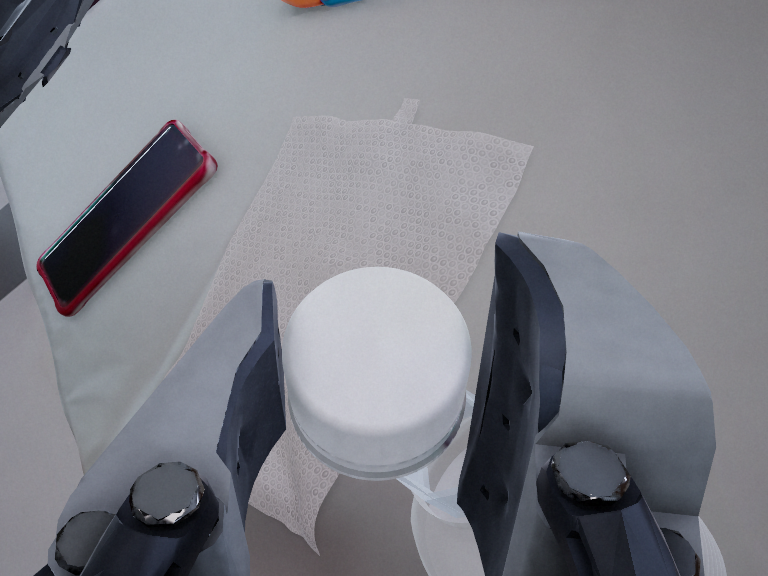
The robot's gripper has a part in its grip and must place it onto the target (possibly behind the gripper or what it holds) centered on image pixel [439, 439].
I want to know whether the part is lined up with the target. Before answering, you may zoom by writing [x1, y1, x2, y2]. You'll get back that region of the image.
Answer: [180, 110, 590, 520]
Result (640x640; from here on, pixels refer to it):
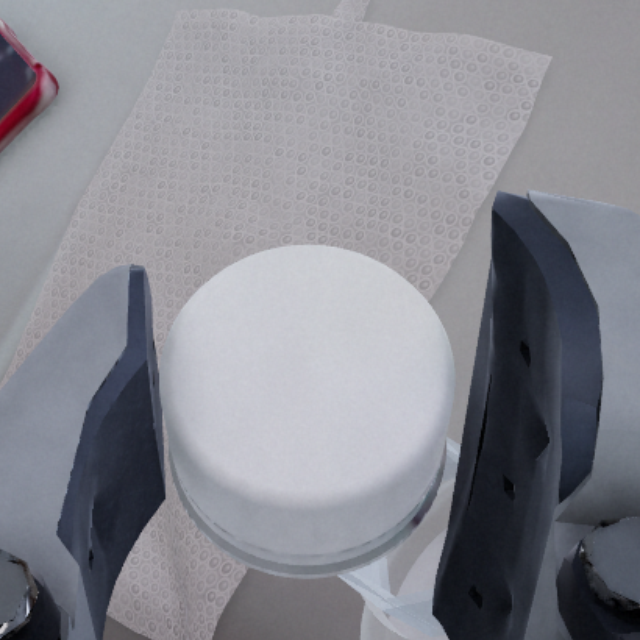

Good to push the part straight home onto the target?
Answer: No. Swing the part's tail end 26° left, pivoting on its leading end. Then guide it straight on.

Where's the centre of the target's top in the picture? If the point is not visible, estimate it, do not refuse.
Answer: [405, 514]

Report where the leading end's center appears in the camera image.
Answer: [307, 442]

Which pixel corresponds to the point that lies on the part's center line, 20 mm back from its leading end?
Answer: [305, 366]

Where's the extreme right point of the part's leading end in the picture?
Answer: [445, 444]

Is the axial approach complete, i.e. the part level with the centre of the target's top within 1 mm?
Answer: no

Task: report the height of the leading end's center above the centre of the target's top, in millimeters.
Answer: 30 mm

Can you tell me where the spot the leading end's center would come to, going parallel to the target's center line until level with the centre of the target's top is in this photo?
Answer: [407, 514]
